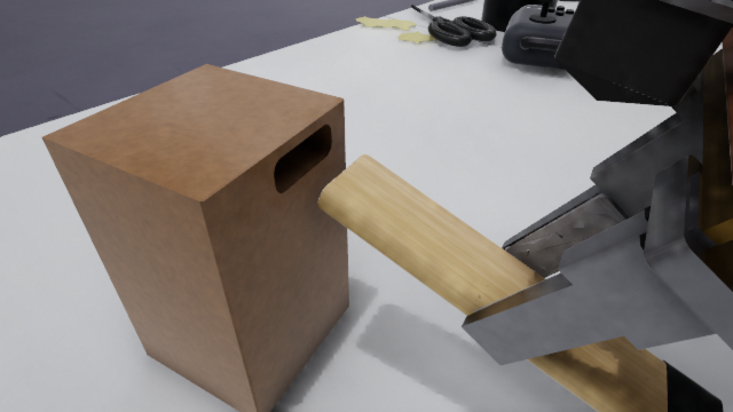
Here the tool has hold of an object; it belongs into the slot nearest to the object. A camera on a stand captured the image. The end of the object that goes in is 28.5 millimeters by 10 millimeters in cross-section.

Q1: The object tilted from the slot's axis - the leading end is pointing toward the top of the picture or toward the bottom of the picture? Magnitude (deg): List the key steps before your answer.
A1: Leading end at [341, 177]
50 mm back along its center line: [466, 266]
If it were straight, that would be at [486, 225]
The difference has a component of 48.1 px toward the bottom of the picture
At about 3.27 px/mm, that's 48.1 / 3.27 = 14.7 mm
Its tail end leans asin(14.7 / 50) = 17° that way, so its leading end points toward the top of the picture
Answer: 17° up
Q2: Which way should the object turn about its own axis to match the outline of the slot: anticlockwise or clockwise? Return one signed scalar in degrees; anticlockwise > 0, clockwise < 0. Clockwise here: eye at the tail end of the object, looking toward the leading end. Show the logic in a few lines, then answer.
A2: Across its leading end, its midline runs from [336, 187] to [345, 167]
Matched to the slot, that would run from [336, 186] to [345, 167]
So it's rolled about 2° clockwise
Answer: 2
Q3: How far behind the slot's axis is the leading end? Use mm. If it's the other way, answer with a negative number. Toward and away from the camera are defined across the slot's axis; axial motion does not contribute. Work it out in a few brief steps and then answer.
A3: Leading end at [341, 177], slot at [305, 157]
Gap along the axis ≈ 7.4 mm
Pushed straight in, it lands at [322, 171]
Its miss has a component of 20.5 px away from the viewer
Scale that way ≈ 1.55 px/mm
Offset = 20.5 / 1.55 = 13.2 mm
Answer: 13.2
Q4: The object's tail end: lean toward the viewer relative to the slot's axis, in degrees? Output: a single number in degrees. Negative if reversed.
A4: -13
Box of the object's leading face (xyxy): [315, 152, 364, 204]
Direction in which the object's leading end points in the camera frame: [-0.80, -0.58, 0.14]
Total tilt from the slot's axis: 21°
